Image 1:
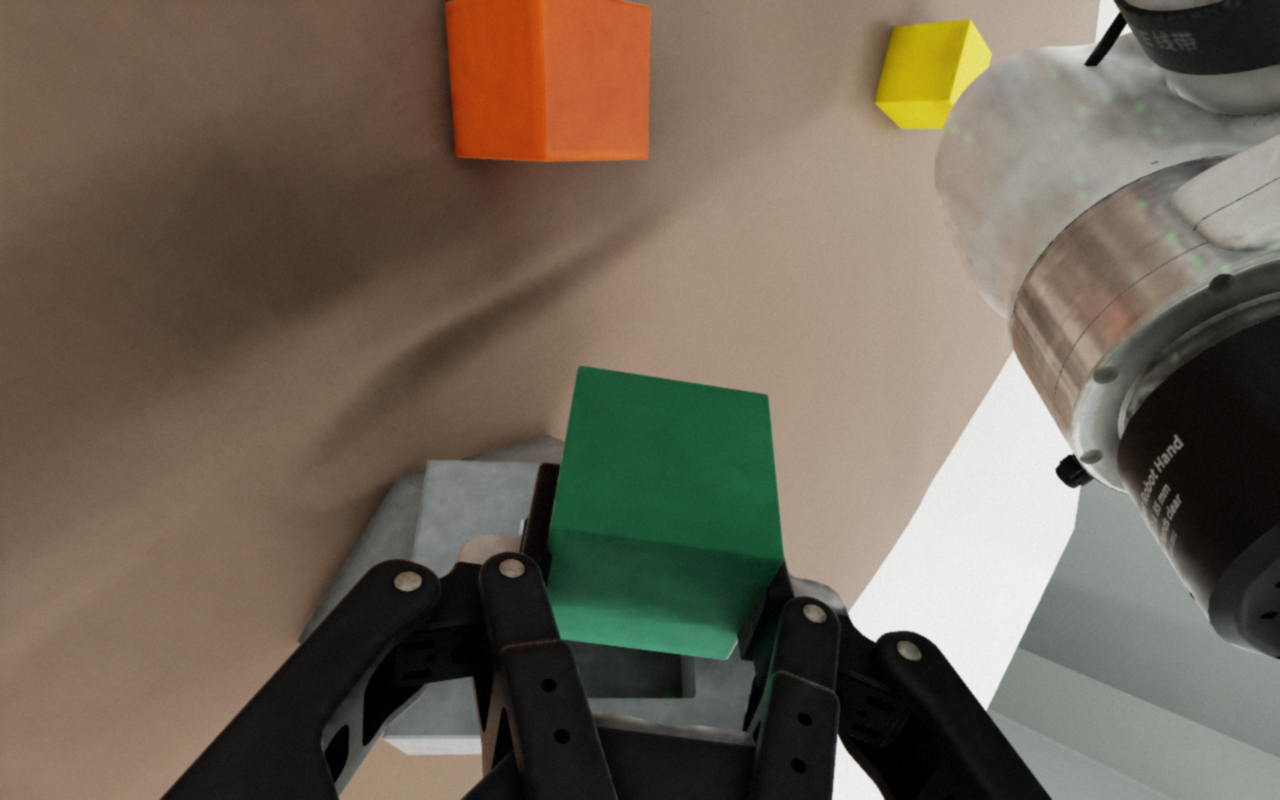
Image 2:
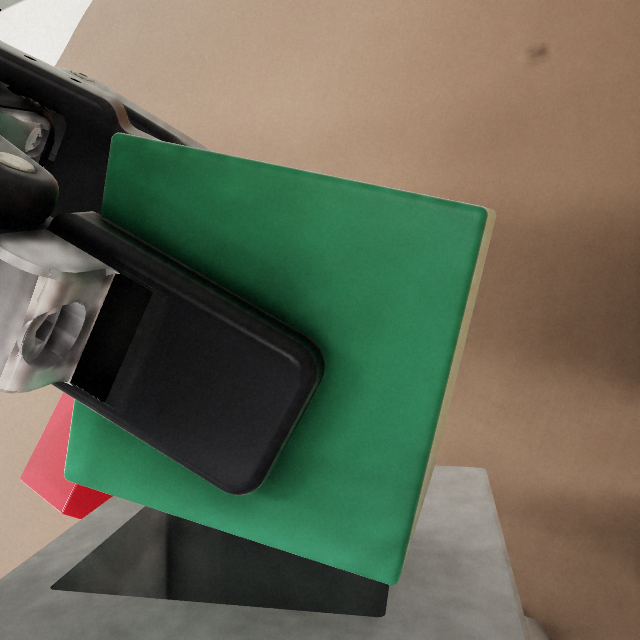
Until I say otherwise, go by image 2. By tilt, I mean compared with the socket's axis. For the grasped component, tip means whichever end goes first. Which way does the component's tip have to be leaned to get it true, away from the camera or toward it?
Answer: Toward

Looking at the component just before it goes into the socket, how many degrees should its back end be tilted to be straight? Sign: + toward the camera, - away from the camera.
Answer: -7°

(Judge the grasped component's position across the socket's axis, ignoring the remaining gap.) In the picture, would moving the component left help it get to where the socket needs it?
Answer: Yes

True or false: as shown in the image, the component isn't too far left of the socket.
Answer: True

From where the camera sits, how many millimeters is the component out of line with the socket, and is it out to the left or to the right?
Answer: 3.9 mm, to the right

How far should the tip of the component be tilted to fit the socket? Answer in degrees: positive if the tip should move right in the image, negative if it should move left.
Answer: +10°

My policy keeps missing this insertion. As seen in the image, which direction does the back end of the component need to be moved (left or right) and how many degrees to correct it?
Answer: Left, 10 degrees

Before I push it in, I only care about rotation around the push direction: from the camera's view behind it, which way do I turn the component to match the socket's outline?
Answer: Counterclockwise

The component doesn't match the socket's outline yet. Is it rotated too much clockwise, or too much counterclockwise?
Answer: It's rotated too much clockwise.

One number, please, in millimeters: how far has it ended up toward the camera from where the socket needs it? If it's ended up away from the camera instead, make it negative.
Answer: +10.2 mm

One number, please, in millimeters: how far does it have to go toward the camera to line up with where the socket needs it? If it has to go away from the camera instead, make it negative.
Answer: -10.2 mm
